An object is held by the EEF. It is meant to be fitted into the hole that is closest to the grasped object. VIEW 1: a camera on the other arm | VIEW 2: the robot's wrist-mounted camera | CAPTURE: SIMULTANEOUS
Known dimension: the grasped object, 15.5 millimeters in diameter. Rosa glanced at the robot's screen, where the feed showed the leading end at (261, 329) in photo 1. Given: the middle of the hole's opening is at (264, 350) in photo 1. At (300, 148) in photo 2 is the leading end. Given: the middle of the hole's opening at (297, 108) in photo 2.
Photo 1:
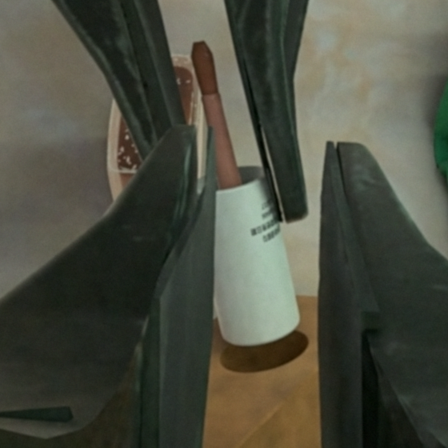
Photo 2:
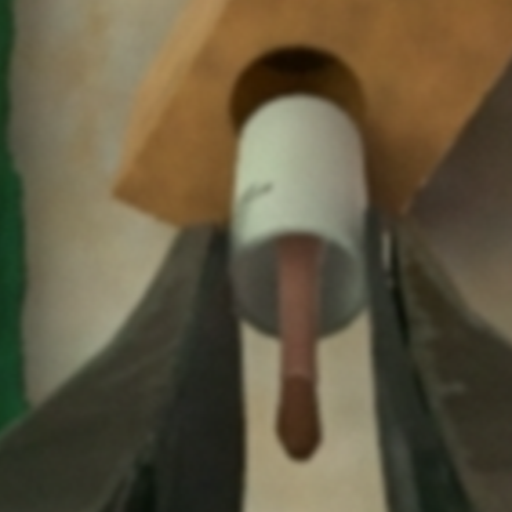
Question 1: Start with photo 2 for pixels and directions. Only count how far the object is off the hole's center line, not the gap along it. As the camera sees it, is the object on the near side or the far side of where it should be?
the far side

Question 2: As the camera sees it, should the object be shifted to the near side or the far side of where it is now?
the near side

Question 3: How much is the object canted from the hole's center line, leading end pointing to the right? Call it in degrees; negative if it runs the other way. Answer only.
1
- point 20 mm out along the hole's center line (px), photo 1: (241, 253)
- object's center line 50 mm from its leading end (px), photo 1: (207, 83)
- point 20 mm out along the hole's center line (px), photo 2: (298, 184)
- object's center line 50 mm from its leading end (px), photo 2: (298, 396)
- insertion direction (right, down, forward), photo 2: [-0.07, -0.46, 0.88]
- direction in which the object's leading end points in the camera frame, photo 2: [-0.06, -0.47, 0.88]
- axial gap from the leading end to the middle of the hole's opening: 2 mm
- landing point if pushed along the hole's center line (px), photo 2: (300, 140)
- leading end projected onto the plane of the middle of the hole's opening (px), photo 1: (263, 339)
